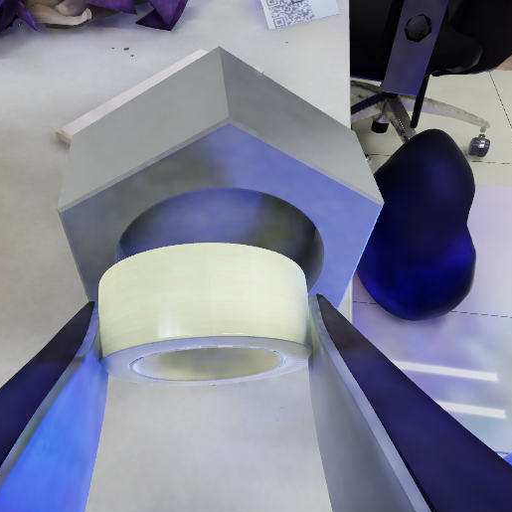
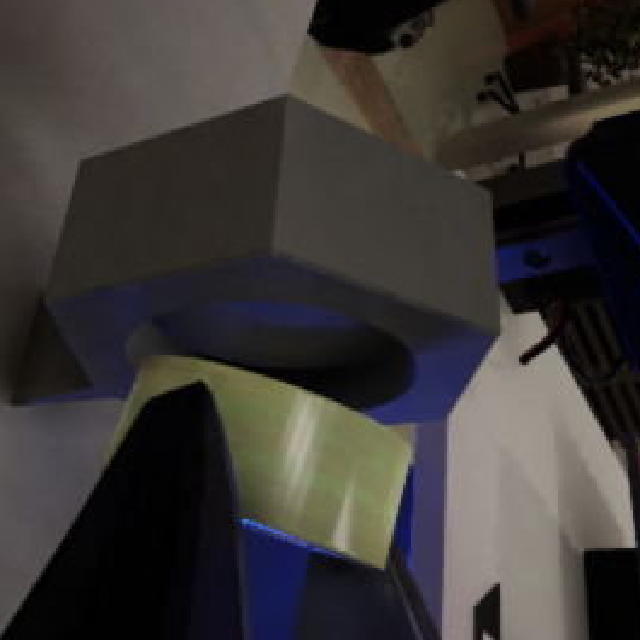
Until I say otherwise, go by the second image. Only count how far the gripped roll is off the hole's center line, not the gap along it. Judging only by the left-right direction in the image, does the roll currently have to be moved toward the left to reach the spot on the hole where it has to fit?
Yes

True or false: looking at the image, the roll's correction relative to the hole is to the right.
False

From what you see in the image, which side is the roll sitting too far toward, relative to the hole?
The right

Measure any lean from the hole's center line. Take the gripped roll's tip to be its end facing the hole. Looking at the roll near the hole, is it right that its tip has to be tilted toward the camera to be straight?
No

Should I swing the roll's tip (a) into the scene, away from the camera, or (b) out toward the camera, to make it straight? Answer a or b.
a

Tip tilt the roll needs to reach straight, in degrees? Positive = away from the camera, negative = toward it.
+9.2°

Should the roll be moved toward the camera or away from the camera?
away from the camera

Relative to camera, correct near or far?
Far

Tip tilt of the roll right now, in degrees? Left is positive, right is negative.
-13.5°

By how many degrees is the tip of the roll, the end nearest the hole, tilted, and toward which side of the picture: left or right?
13.5° to the right
